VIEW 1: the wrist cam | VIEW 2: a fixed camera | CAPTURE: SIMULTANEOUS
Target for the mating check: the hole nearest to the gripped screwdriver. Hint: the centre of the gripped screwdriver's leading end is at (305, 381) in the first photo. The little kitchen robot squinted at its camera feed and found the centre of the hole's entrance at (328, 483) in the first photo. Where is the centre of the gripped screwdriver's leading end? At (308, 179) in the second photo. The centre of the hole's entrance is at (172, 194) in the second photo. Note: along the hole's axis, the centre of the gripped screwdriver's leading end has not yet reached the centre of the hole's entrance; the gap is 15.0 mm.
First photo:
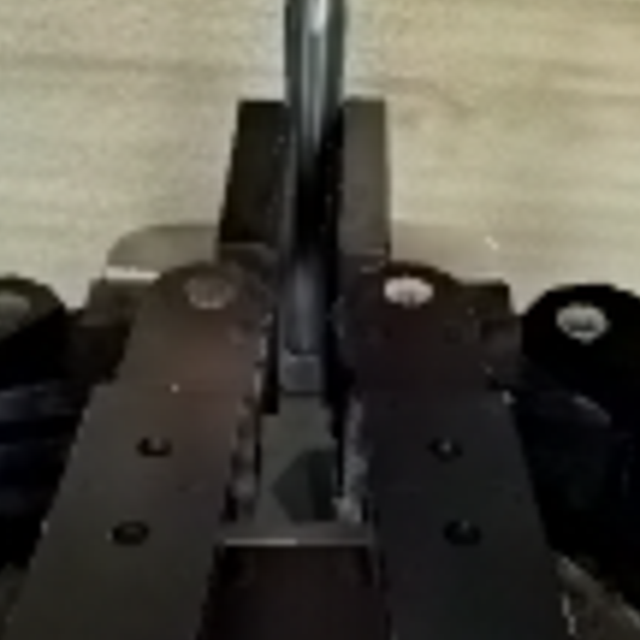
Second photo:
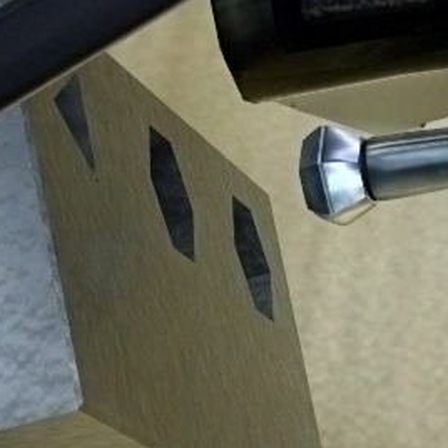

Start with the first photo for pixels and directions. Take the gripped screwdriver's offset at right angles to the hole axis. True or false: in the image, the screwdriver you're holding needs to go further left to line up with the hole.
False
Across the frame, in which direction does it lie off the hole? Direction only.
left
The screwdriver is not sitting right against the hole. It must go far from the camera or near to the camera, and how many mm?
Near to the camera, by 5.6 mm.
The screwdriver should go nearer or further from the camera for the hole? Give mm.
Nearer, 5.6 mm.
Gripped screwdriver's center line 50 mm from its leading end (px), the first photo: (314, 70)
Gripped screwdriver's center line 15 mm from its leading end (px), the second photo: (432, 160)
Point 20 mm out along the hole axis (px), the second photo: (336, 148)
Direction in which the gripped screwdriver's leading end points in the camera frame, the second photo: [-0.95, 0.15, 0.27]
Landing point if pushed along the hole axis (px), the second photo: (187, 213)
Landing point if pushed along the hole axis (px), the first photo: (317, 457)
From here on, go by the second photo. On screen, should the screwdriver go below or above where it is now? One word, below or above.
above
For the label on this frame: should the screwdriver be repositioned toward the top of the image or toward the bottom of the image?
Top
